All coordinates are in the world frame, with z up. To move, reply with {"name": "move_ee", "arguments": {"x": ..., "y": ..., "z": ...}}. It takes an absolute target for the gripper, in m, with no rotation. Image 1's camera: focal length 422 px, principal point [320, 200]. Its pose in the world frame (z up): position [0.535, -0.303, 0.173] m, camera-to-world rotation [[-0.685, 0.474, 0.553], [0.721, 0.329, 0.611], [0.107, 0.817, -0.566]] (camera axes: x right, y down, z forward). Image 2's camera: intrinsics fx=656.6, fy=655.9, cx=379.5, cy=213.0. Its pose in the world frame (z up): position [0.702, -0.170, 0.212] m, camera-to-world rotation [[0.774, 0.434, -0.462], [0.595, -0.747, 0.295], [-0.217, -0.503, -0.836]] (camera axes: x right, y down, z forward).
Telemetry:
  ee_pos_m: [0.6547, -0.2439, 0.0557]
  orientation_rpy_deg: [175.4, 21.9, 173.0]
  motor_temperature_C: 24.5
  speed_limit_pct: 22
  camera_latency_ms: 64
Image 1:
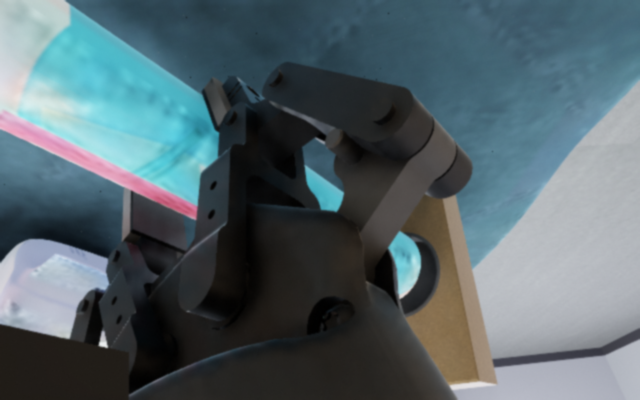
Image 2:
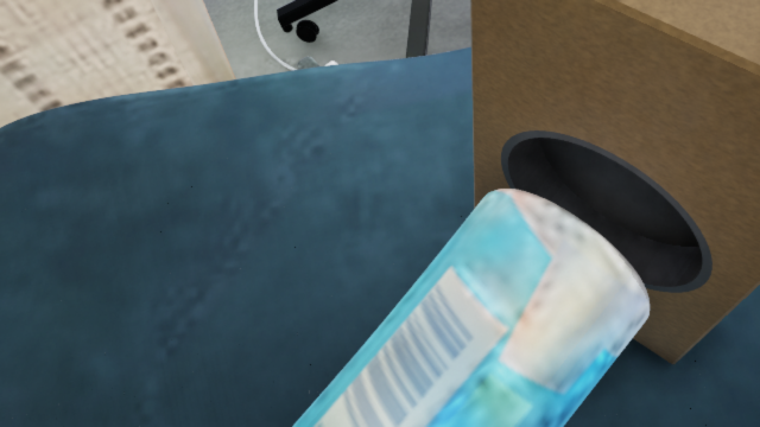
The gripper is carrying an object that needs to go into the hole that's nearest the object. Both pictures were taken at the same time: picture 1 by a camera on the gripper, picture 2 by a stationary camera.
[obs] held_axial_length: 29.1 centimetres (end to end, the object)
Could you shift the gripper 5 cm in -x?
{"name": "move_ee", "arguments": {"x": 0.6047, "y": -0.2439, "z": 0.0557}}
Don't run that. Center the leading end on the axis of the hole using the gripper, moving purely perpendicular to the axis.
{"name": "move_ee", "arguments": {"x": 0.6553, "y": -0.2439, "z": 0.0556}}
